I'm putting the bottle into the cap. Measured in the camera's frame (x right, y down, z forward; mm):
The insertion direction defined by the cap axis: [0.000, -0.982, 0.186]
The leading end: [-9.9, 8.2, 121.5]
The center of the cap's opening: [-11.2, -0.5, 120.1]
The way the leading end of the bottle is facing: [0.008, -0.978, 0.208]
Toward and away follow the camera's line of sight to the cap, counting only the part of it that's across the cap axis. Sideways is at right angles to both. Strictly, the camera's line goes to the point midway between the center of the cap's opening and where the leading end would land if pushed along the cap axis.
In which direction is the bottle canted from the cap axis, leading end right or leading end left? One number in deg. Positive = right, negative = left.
1
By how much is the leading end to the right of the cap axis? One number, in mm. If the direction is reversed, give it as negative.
2
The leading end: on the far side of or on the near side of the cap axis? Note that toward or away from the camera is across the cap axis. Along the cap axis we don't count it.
Far side
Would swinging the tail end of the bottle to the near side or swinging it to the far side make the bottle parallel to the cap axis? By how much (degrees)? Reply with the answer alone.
1° to the far side
